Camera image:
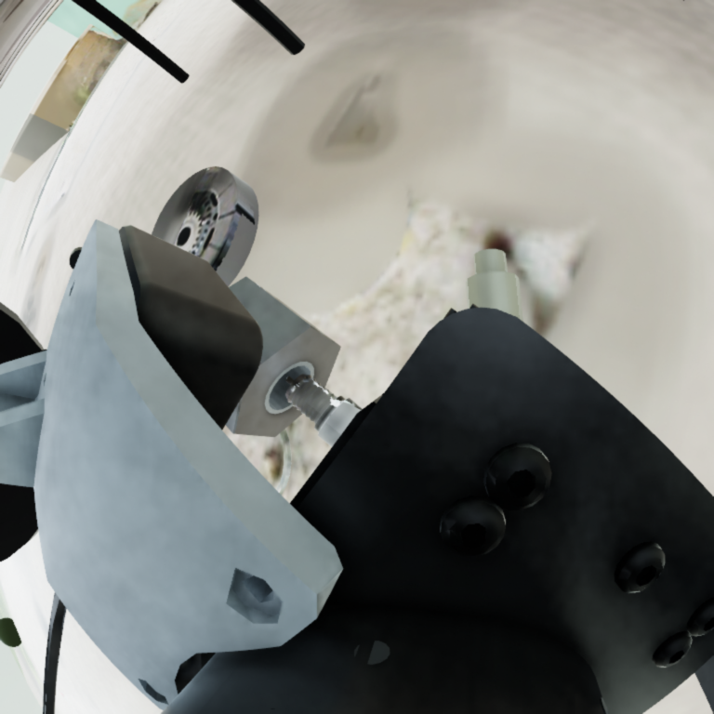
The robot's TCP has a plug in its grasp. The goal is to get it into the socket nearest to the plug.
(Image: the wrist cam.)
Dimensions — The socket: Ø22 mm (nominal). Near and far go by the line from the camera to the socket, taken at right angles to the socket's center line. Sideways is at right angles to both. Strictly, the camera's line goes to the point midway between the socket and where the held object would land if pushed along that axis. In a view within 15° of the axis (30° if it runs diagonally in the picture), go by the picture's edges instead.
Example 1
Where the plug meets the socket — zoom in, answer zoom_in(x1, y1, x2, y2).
zoom_in(230, 310, 360, 440)
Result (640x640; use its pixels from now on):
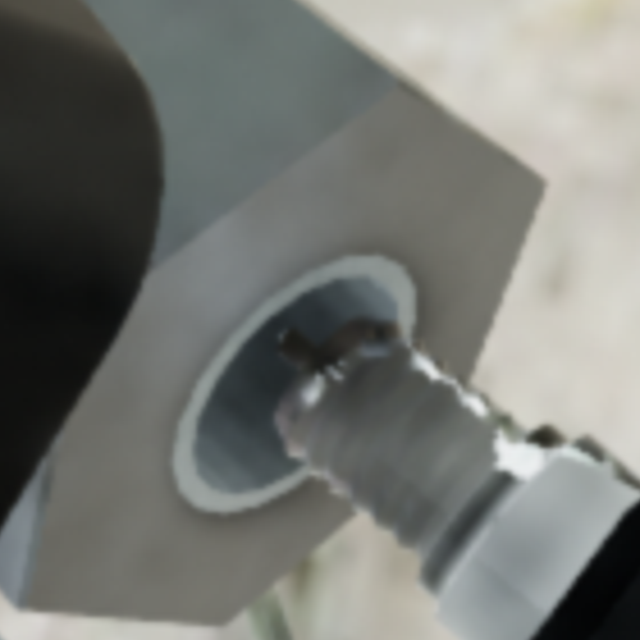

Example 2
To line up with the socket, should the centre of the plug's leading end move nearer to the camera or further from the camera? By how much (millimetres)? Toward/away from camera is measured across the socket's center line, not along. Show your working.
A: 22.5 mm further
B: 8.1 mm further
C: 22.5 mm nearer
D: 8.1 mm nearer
Leading end at [280, 334], socket at [299, 387]
Gap along the axis ≈ 0.2 mm
Pushed straight in, it lands at [279, 333]
Its miss has a component of 50.8 px nearer to the camera
Scale that way ≈ 6.26 px/mm
Offset = 50.8 / 6.26 = 8.1 mm
So: B

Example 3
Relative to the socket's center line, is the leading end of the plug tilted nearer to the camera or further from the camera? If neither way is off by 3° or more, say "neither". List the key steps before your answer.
If it were straight, the plug would be seen about 59° from end-on
It's seen about 73° from end-on
Its back end leans 73 - 59 = 14° further from the camera, so its leading end points nearer to the camera
So: Nearer
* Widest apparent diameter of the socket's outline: 268 px
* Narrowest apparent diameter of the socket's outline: 131 px
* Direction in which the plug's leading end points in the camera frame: [-0.78, -0.60, 0.18]
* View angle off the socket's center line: 61°
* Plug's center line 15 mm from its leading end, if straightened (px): [410, 451]
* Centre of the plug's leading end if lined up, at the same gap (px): [300, 388]
